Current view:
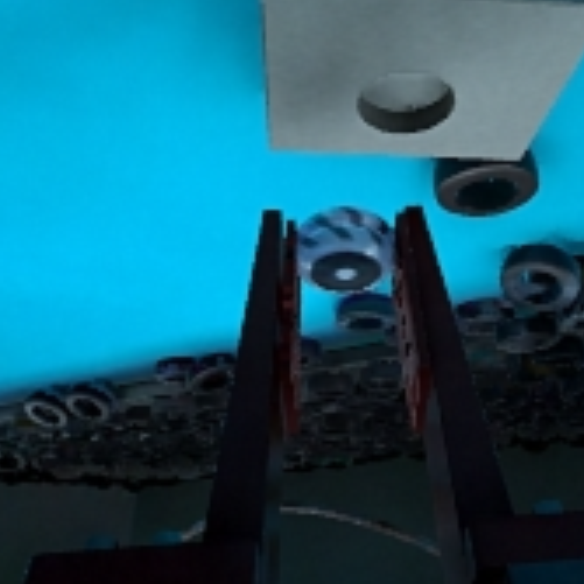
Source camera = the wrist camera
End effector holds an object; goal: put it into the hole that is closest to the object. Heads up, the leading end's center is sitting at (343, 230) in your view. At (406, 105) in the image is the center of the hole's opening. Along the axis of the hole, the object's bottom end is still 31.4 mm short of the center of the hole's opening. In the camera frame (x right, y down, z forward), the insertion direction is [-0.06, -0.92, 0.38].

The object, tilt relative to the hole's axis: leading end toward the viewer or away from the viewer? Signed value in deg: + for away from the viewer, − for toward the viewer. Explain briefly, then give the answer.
Leading end at (343, 230)
10 mm back along its center line: (345, 266)
If it were straight, that would be at (345, 271)
The difference has a component of 3.6 px toward the viewer
At about 1.78 px/mm, that's 3.6 / 1.78 = 2.0 mm
Its tail end leans asin(2.0 / 10) = 12° that way, so its leading end points away from the viewer
=> 12
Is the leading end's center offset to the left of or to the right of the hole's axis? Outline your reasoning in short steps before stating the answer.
Leading end at (343, 230), hole at (406, 105)
Gap along the axis ≈ 31.4 mm
Pushed straight in, it lands at (340, 116)
Its miss has a component of 66.0 px to the left
Scale that way ≈ 4.09 px/mm
Offset = 66.0 / 4.09 = 16.1 mm
=> Left
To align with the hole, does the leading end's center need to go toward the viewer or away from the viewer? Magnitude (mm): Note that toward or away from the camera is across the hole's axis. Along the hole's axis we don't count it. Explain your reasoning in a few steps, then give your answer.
Leading end at (343, 230), hole at (406, 105)
Gap along the axis ≈ 31.4 mm
Pushed straight in, it lands at (340, 116)
Its miss has a component of 7.9 px away from the viewer
Scale that way ≈ 2.53 px/mm
Offset = 7.9 / 2.53 = 3.1 mm
=> 3.1 mm toward
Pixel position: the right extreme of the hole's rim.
(455, 102)
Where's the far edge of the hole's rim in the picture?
(405, 133)
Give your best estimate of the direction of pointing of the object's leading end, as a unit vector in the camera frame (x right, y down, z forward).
[-0.08, -0.82, 0.56]
